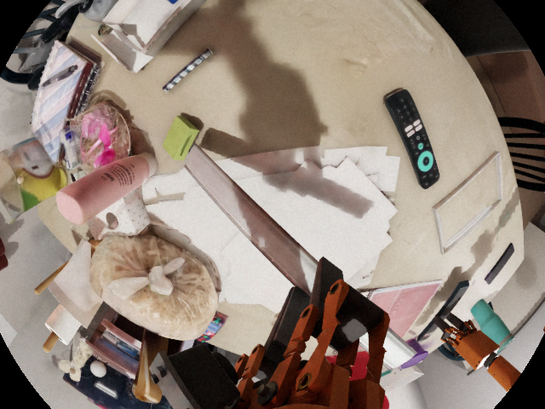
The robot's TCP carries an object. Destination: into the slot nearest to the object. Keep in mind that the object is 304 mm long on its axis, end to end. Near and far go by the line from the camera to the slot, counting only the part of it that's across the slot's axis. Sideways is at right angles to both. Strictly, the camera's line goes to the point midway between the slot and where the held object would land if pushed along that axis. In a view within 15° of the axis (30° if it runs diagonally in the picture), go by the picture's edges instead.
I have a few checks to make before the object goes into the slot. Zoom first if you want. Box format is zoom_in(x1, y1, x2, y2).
zoom_in(140, 100, 260, 220)
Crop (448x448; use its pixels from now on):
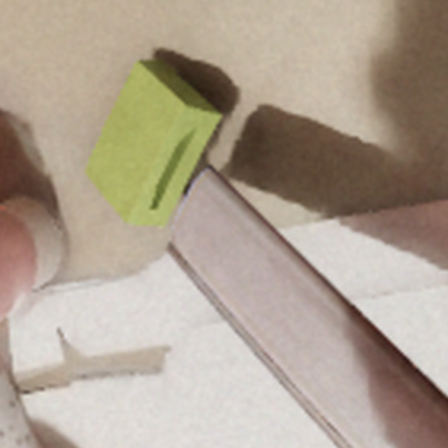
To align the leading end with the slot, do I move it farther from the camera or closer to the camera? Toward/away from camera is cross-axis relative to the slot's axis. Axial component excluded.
farther
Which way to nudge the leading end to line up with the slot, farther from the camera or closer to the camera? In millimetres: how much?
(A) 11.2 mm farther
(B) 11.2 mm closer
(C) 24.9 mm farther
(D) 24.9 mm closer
A
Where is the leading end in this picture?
(185, 207)
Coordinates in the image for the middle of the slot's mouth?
(171, 168)
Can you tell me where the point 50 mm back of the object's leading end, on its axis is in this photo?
(272, 301)
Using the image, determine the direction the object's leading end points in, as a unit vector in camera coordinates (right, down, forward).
[-0.69, -0.64, 0.33]
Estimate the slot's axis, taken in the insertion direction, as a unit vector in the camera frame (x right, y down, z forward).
[-0.70, -0.64, 0.30]
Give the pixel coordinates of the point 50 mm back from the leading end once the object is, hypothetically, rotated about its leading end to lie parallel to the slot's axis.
(275, 302)
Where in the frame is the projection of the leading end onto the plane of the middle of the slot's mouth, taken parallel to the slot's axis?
(143, 162)
